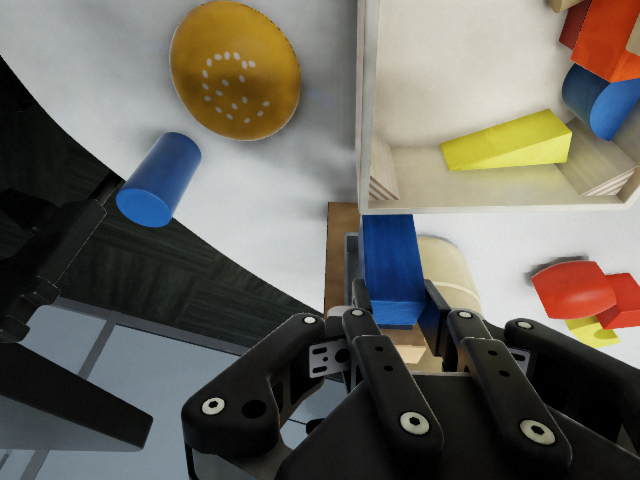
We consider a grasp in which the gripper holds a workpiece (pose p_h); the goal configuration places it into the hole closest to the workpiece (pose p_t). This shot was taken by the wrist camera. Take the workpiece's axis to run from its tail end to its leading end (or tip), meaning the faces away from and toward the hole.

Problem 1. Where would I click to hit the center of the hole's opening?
(374, 274)
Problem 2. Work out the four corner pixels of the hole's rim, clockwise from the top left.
(346, 235), (395, 237), (408, 324), (347, 321)
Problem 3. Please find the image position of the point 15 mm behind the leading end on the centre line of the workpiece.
(387, 262)
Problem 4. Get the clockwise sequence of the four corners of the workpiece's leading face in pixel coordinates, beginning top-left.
(357, 235), (402, 236), (415, 325), (361, 324)
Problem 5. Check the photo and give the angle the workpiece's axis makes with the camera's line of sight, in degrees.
30.9
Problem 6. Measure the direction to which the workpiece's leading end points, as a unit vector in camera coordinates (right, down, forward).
[0.02, 0.58, 0.81]
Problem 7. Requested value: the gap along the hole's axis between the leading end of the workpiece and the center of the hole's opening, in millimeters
4.2
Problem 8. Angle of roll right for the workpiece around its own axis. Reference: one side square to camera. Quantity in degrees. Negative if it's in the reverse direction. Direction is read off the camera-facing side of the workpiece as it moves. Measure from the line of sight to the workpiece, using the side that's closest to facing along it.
18.6
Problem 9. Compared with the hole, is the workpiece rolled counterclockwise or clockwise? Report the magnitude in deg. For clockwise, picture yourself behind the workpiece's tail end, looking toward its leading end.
0.4° counterclockwise
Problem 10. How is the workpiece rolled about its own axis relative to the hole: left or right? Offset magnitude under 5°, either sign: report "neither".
neither
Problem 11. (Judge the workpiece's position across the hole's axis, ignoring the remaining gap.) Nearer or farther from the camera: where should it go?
farther
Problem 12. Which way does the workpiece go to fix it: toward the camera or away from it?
Away from the camera, 2.4 mm.
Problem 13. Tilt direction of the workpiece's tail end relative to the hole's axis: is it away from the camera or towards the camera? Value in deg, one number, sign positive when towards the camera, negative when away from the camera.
6.9
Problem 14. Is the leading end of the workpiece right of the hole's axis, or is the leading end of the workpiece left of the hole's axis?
right
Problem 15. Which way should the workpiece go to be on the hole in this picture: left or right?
left
